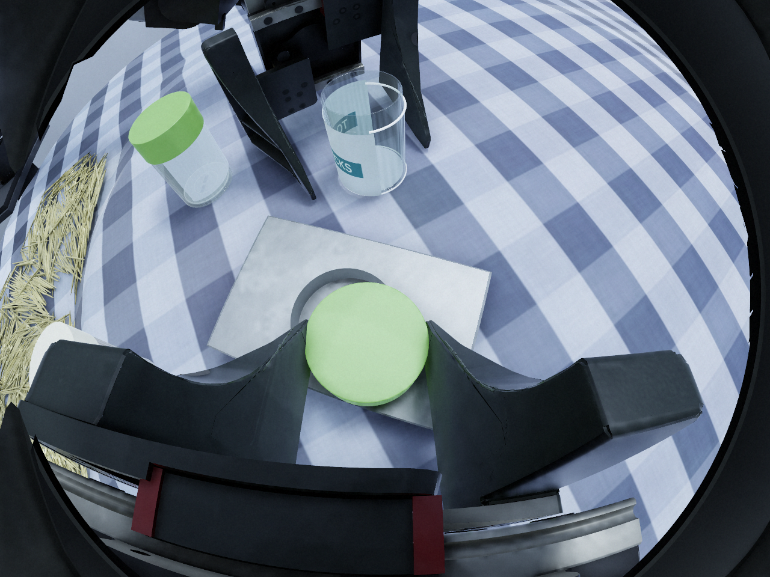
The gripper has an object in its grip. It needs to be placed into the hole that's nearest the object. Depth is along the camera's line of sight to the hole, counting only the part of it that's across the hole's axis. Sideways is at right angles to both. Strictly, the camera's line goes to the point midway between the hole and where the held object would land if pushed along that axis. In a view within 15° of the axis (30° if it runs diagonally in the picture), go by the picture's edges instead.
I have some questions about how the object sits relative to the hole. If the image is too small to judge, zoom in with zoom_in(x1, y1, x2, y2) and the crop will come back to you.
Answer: zoom_in(240, 230, 530, 520)
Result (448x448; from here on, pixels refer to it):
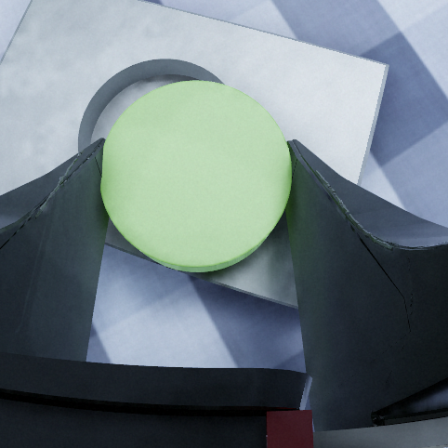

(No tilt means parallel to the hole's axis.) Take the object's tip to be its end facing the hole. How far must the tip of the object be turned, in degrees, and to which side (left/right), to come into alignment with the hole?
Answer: 5 degrees, right

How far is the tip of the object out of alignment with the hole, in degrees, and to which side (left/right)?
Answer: 5 degrees, left

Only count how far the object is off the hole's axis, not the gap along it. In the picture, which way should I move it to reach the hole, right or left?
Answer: left

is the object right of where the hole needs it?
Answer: yes

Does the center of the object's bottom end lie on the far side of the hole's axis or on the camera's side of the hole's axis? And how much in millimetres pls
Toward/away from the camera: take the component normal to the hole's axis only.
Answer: Camera's side, 21.9 mm
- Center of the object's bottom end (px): (197, 187)
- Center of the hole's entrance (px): (158, 136)
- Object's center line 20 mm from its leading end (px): (195, 170)
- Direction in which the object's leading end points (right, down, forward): [-0.02, 0.39, 0.92]
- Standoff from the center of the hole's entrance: 5.6 mm
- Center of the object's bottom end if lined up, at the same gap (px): (155, 130)
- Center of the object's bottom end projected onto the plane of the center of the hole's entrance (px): (199, 191)
